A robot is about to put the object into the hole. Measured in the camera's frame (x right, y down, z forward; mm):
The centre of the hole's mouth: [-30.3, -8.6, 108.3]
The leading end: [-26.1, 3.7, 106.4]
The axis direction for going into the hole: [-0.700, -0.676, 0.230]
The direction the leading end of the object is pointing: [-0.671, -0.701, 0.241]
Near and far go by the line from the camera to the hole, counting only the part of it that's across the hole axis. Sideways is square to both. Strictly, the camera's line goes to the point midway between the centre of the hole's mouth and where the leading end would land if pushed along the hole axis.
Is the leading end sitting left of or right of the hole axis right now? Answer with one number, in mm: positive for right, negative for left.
-6
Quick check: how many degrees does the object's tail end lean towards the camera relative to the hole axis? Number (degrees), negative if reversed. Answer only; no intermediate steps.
+0.3
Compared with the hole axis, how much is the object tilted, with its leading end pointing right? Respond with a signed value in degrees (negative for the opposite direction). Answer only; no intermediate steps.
+2.2
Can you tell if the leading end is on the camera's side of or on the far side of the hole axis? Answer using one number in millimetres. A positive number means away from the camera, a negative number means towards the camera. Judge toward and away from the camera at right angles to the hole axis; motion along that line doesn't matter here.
+2
